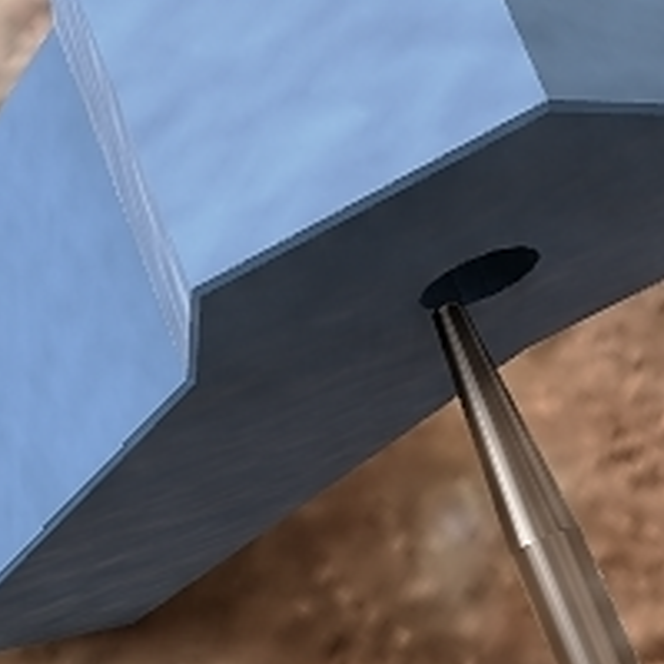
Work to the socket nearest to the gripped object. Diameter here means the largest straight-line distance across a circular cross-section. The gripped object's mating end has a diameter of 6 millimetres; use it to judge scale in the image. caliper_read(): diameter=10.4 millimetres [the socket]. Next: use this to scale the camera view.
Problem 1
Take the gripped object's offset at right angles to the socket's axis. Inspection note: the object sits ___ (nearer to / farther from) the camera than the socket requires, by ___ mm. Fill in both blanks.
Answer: Farther from, 1.4 mm

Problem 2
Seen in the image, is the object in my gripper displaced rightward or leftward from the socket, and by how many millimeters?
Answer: Leftward, 3.4 mm

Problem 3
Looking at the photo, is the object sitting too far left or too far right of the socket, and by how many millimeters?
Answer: Too far left, 3.4 mm
